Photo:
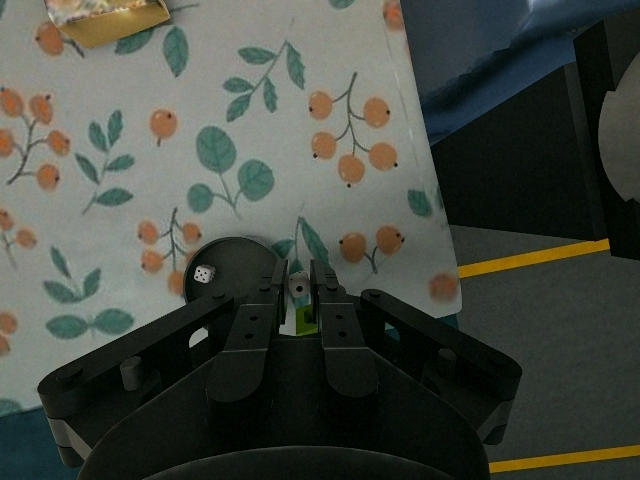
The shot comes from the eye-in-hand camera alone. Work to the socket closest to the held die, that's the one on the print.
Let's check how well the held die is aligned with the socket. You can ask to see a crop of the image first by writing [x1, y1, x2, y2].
[270, 240, 370, 340]
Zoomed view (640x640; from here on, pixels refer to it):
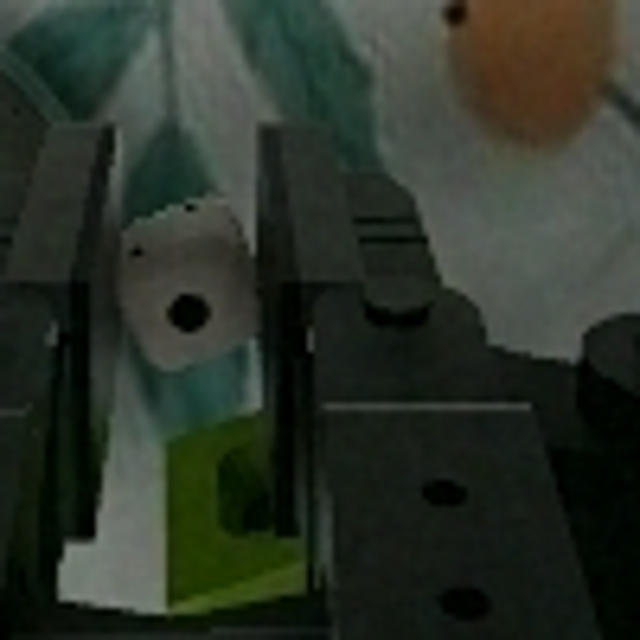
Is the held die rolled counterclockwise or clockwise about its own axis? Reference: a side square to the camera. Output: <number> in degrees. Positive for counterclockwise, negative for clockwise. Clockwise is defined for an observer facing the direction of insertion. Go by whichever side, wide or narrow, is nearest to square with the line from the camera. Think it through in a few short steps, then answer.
Across its leading end, its midline runs from (160,354) to (269,312)
Square to the camera, that would run from (161,360) to (267,306)
So it's rolled about 12° clockwise
Answer: -12
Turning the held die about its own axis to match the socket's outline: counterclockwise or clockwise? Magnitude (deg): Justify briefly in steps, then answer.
Across its leading end, its midline runs from (160,354) to (269,312)
Matched to the socket, that would run from (160,354) to (269,312)
So it's rolled about 0°
Answer: 0 deg
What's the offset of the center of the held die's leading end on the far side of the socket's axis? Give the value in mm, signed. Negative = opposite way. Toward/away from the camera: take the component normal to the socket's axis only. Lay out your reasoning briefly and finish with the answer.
Leading end at (214,333), socket at (281,475)
Gap along the axis ≈ 20.8 mm
Pushed straight in, it lands at (286,490)
Its miss has a component of 15.5 px towards the camera
Scale that way ≈ 6.27 px/mm
Offset = 15.5 / 6.27 = 2.5 mm
Answer: -2.5
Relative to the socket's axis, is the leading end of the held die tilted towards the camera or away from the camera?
Towards
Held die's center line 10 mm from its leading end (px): (173,248)
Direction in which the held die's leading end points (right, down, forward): [0.37, 0.88, 0.31]
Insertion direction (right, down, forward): [0.33, 0.85, 0.41]
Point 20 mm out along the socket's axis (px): (213,326)
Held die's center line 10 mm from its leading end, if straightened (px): (177,252)
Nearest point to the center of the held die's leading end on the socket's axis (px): (210,320)
